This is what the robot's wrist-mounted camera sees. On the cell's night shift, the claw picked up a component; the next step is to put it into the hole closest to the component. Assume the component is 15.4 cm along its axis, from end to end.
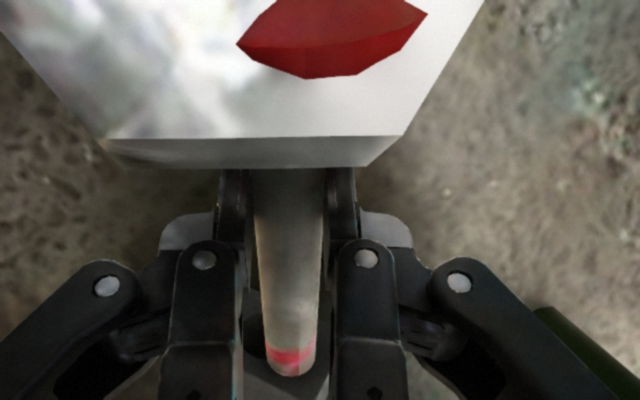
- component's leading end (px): (290, 354)
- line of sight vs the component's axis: 30.9 deg
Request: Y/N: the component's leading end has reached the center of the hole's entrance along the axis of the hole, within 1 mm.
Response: yes
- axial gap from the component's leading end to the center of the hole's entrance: 1 mm
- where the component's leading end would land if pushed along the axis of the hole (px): (290, 356)
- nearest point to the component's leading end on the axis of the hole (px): (266, 334)
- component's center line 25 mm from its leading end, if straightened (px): (297, 316)
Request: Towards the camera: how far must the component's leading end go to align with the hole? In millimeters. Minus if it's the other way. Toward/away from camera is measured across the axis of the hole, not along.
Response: -8
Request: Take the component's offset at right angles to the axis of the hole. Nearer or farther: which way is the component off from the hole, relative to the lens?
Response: Nearer
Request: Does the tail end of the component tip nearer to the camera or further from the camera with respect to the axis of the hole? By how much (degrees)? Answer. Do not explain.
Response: 1.6 deg nearer
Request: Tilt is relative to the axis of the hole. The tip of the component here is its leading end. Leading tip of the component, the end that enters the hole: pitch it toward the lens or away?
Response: Toward the lens
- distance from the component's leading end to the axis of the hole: 14 mm
